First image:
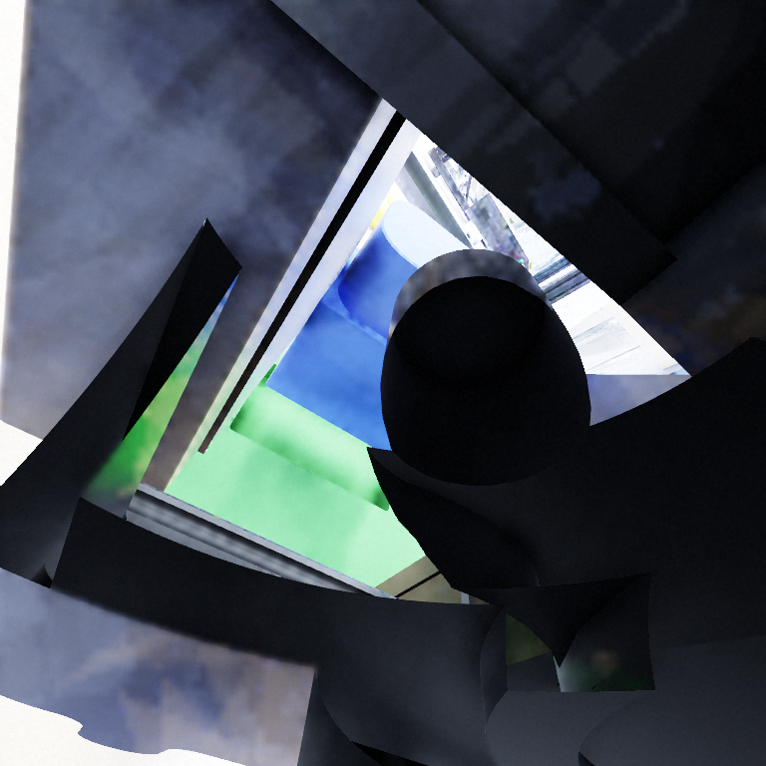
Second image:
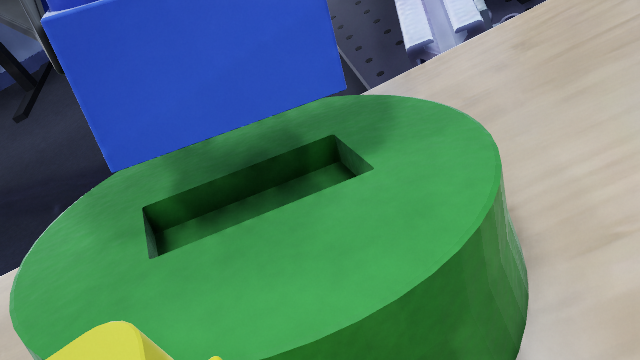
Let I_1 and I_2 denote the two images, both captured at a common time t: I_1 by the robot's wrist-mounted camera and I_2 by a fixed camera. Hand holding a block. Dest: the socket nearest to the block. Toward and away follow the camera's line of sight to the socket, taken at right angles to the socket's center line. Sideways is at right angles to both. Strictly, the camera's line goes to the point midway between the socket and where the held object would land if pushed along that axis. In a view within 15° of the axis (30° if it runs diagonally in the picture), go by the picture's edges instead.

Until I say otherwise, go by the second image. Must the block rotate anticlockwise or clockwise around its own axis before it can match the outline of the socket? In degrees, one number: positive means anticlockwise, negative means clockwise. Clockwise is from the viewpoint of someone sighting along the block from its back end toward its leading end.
0

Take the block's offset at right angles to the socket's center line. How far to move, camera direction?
1.7 mm away from the camera.

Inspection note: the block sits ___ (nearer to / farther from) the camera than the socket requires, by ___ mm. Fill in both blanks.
Nearer to, 1.7 mm

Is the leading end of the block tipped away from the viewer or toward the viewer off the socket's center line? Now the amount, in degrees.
1 degree away

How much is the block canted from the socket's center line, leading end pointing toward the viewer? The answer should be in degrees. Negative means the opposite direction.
-1

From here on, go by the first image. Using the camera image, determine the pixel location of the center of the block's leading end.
(364, 401)

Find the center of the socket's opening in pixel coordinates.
(328, 435)

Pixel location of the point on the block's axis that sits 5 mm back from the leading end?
(372, 394)

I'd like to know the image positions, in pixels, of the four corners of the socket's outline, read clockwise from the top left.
(270, 361), (403, 440), (388, 512), (228, 427)

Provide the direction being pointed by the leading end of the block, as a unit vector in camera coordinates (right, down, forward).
[-0.55, 0.53, 0.65]

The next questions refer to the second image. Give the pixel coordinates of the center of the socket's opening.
(252, 189)

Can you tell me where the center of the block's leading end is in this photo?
(223, 112)

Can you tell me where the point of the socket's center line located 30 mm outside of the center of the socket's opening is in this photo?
(219, 96)

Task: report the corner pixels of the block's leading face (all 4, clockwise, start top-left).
(110, 134), (310, 64), (348, 89), (111, 174)

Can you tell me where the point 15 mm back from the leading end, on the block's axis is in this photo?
(205, 61)

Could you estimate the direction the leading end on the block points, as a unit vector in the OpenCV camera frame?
[0.24, 0.85, 0.46]

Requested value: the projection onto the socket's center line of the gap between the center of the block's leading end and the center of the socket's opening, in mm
25.8

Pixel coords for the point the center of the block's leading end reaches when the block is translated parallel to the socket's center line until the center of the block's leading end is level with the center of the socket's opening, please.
(251, 192)

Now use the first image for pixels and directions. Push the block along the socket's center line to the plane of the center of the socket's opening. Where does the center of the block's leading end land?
(331, 432)
